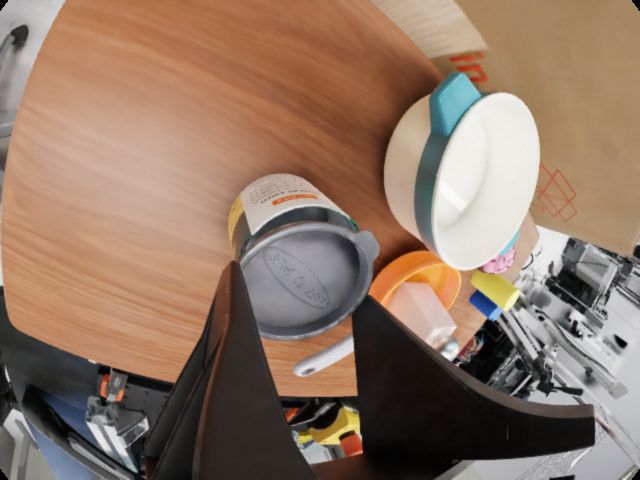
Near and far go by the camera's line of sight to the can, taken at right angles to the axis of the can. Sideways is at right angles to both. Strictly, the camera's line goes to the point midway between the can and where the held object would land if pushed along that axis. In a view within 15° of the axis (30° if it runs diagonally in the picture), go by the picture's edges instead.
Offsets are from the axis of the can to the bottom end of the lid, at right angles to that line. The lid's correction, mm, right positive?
4.2 mm

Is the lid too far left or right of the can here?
left

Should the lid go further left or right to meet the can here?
right

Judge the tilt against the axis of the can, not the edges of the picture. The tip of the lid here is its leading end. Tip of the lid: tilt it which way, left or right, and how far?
4° to the left

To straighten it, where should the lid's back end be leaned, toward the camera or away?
It should be leaned toward the camera.

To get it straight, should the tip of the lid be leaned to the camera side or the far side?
Lean it 2° to the far side.

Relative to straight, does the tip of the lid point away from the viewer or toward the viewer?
toward
